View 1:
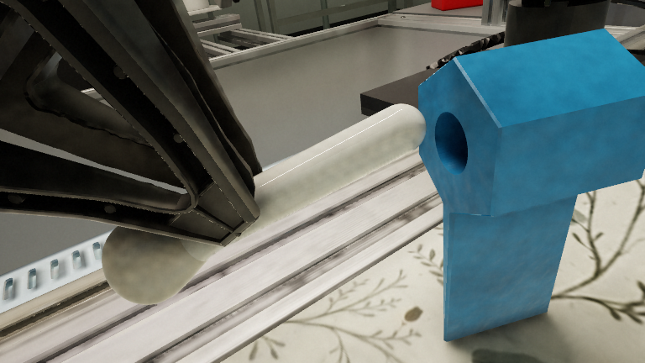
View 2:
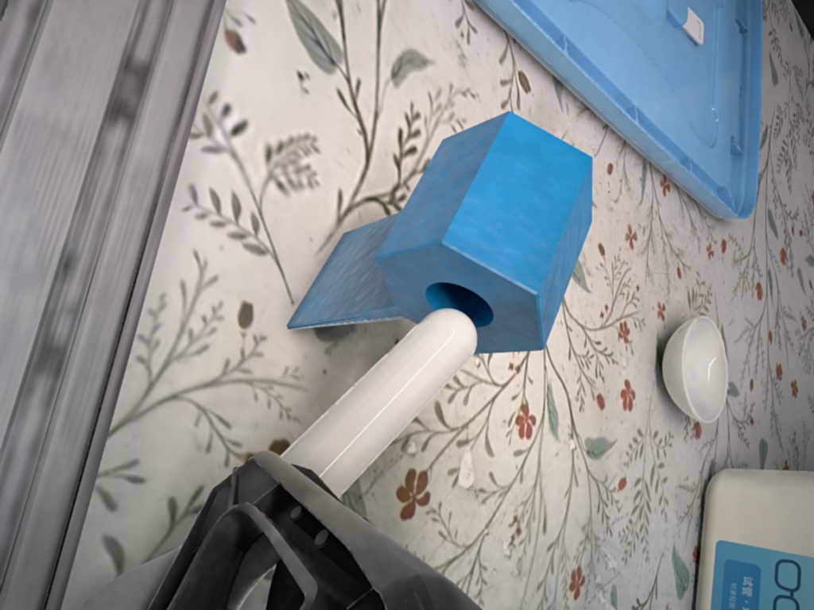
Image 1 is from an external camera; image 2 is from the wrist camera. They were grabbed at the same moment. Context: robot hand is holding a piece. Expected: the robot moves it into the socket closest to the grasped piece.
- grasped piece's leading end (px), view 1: [423, 117]
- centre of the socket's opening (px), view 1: [450, 143]
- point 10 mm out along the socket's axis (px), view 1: [415, 151]
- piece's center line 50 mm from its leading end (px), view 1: [261, 201]
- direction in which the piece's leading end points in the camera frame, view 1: [0.88, -0.45, -0.17]
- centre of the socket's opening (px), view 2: [459, 305]
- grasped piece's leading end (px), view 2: [467, 317]
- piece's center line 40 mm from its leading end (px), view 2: [334, 451]
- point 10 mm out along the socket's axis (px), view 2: [442, 340]
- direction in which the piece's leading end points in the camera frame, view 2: [0.70, -0.68, 0.22]
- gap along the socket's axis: 0.0064 m
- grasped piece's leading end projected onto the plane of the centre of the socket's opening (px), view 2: [477, 295]
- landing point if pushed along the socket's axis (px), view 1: [446, 112]
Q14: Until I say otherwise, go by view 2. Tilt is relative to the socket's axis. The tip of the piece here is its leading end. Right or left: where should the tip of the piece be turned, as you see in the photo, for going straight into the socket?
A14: left
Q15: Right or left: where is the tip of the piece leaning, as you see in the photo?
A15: right
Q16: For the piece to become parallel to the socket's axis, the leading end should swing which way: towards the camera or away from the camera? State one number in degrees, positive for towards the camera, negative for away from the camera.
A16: -12
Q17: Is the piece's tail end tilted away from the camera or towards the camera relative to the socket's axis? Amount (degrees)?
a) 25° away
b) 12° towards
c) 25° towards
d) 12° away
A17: d
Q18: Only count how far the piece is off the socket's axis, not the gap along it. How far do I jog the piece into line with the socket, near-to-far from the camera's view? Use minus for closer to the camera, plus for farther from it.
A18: +7.9 mm
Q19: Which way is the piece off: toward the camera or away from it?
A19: Toward the camera, 7.9 mm.
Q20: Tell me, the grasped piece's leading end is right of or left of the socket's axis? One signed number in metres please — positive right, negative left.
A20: 0.0029
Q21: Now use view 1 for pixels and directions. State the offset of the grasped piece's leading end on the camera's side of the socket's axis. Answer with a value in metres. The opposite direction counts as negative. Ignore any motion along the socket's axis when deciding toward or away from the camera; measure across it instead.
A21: 0.0011
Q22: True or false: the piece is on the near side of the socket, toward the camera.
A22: True
